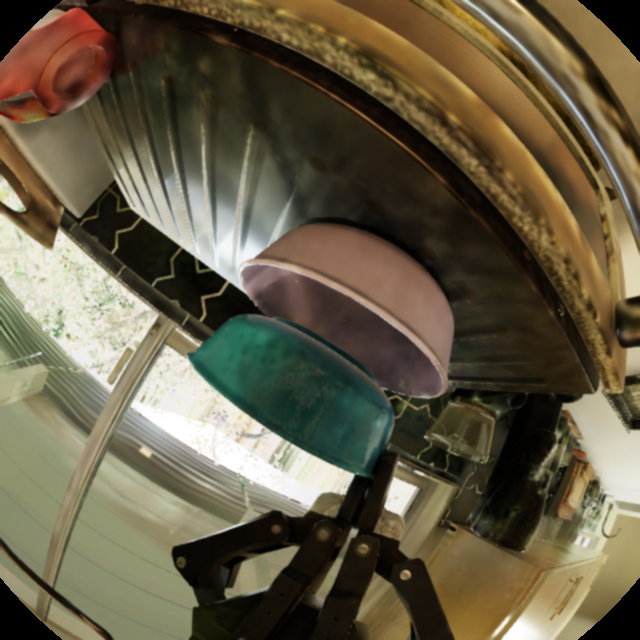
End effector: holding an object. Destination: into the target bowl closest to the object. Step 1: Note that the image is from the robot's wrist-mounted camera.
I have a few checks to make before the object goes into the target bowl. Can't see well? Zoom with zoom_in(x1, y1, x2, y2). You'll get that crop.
zoom_in(130, 90, 490, 450)
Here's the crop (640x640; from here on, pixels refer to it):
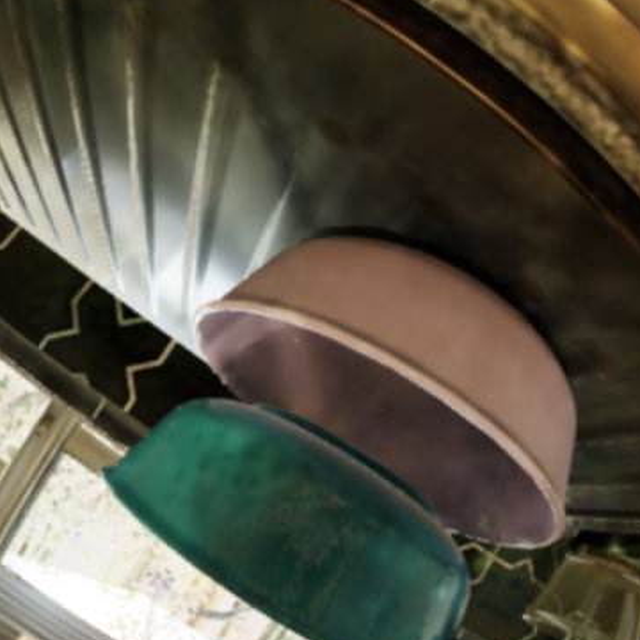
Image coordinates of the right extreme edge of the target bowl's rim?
[528, 542]
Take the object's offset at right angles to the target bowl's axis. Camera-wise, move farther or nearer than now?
Nearer
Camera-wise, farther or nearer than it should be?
Farther
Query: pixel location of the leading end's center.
[343, 467]
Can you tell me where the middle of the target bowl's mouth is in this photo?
[364, 445]
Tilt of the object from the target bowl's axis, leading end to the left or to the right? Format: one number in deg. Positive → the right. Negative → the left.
1
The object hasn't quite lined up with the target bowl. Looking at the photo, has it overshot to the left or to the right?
It has overshot to the left.
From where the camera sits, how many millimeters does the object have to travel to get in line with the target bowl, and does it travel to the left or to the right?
1.8 mm, to the right
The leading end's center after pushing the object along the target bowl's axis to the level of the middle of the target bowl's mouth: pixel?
[352, 452]
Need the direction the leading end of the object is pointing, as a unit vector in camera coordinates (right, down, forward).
[0.53, -0.81, 0.27]
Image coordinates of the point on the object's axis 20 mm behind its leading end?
[308, 523]
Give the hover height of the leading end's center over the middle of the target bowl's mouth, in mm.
5.6 mm
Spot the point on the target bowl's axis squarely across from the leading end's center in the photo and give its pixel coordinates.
[354, 462]
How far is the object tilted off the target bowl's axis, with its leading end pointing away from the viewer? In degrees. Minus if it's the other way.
-1
